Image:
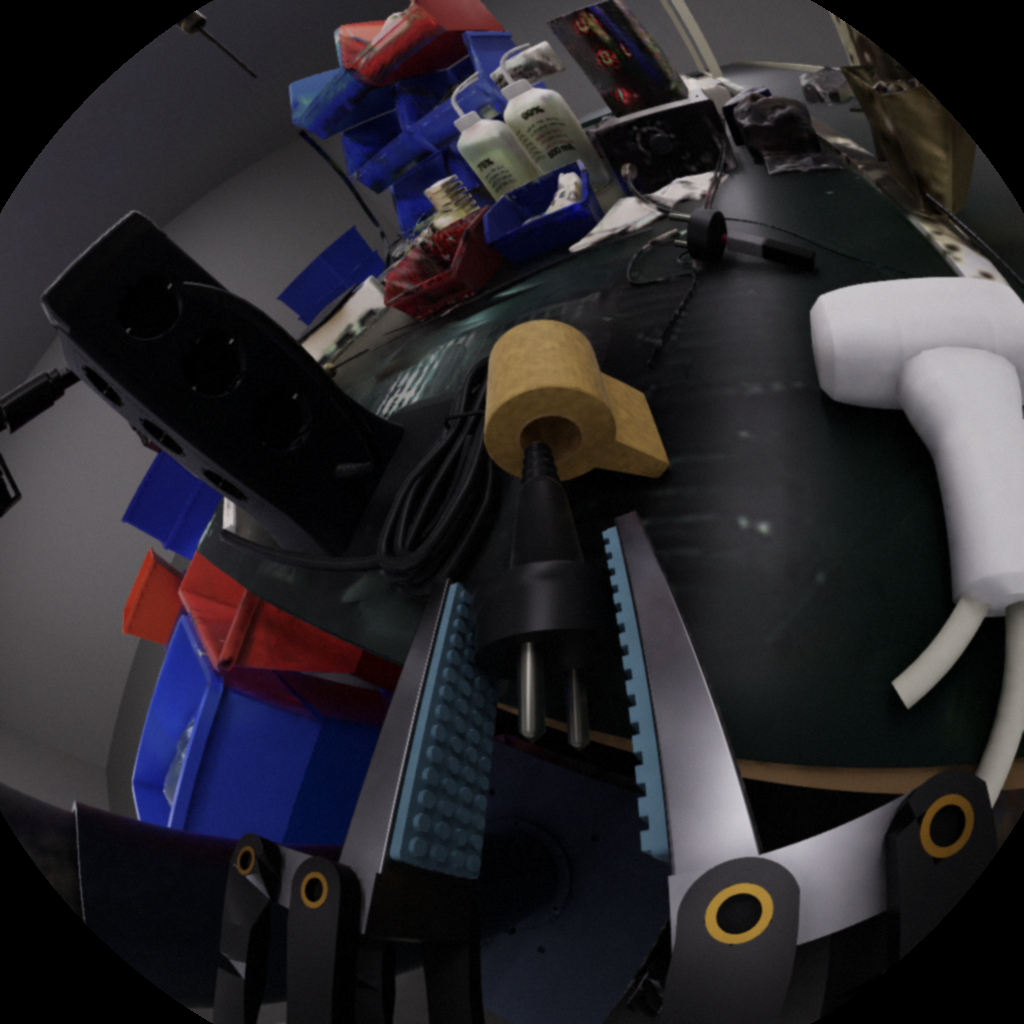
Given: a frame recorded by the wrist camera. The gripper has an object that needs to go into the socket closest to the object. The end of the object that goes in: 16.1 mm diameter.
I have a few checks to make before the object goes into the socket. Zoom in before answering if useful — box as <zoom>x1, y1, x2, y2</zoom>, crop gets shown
<zoom>400, 360, 670, 630</zoom>
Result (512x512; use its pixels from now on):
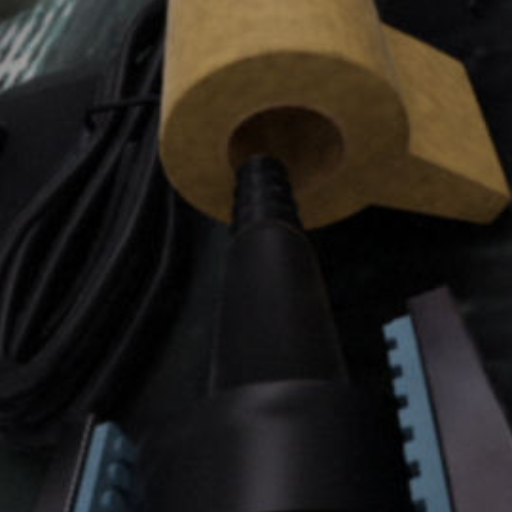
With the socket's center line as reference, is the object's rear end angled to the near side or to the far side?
Near side
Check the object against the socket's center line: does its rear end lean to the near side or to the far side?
Near side
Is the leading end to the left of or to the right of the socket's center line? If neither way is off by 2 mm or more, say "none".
Left
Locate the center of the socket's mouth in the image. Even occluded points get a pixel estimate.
(285, 151)
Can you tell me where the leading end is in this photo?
(260, 164)
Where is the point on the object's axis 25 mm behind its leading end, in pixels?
(270, 284)
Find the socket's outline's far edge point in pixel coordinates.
(288, 191)
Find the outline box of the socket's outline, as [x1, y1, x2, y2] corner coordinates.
[226, 105, 344, 192]
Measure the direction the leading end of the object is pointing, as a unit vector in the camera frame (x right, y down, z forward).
[-0.01, -0.76, 0.65]
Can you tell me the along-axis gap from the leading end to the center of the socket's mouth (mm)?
2.7
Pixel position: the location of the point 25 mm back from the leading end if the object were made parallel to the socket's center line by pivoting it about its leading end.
(269, 293)
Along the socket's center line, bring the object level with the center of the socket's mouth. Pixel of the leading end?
(259, 152)
